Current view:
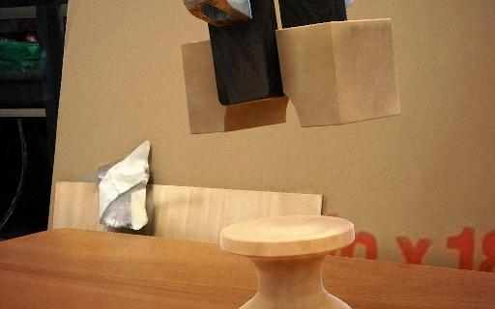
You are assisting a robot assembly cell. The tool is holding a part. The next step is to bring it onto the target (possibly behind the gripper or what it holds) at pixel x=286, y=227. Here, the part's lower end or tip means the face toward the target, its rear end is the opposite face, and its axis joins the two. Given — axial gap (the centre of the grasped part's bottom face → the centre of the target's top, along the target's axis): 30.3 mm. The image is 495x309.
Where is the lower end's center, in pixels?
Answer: [292, 125]

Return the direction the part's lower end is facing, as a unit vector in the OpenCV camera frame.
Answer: [0.11, 0.99, 0.07]

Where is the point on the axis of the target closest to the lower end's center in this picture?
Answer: [280, 128]

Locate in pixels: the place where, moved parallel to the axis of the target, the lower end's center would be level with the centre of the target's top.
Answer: [298, 222]

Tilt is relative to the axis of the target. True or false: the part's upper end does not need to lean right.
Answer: false

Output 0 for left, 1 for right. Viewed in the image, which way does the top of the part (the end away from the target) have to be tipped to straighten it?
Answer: 1

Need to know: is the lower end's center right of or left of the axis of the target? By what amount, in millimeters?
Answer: right, 4 mm

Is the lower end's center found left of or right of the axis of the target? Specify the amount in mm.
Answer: right, 4 mm

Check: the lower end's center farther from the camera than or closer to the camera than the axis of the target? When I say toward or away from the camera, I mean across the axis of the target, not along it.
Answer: farther

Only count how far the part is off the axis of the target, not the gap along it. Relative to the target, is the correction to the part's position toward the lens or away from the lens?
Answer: Toward the lens

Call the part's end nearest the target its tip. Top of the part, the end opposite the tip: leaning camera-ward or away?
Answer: Away

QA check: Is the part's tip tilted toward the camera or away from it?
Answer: The tip is tilted 3° toward the camera.
